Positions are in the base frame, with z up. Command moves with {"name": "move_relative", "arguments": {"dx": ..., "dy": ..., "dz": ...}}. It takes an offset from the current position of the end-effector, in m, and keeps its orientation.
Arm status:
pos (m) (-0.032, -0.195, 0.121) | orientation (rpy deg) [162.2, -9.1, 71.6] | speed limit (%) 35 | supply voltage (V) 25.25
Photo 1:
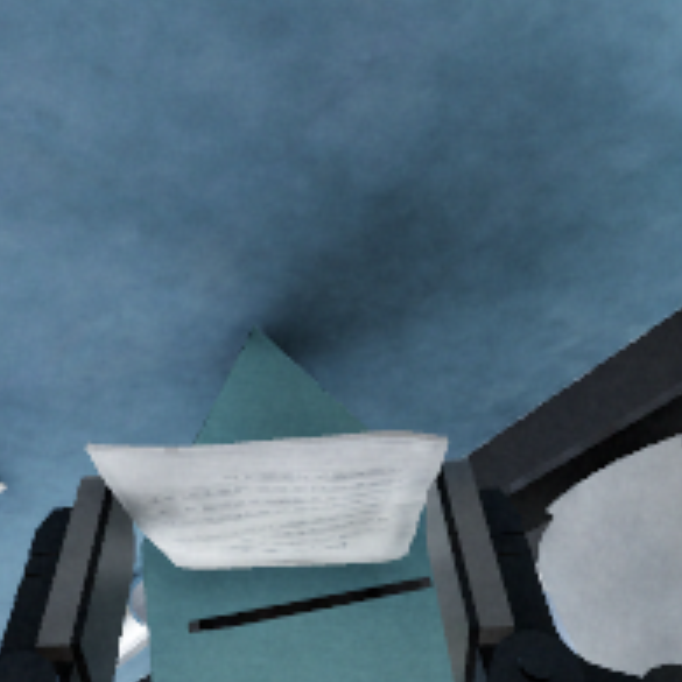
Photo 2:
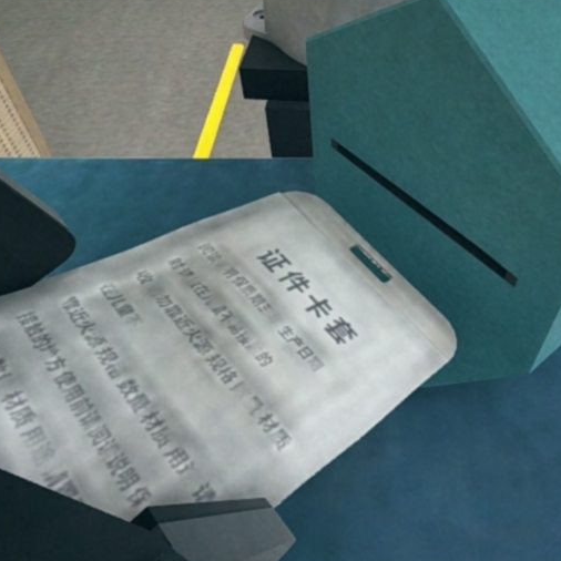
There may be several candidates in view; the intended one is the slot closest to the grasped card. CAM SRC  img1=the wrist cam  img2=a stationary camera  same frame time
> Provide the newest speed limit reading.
35%

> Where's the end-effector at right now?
(-0.032, -0.195, 0.121)

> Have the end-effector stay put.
{"name": "move_relative", "arguments": {"dx": 0.000, "dy": 0.000, "dz": 0.000}}
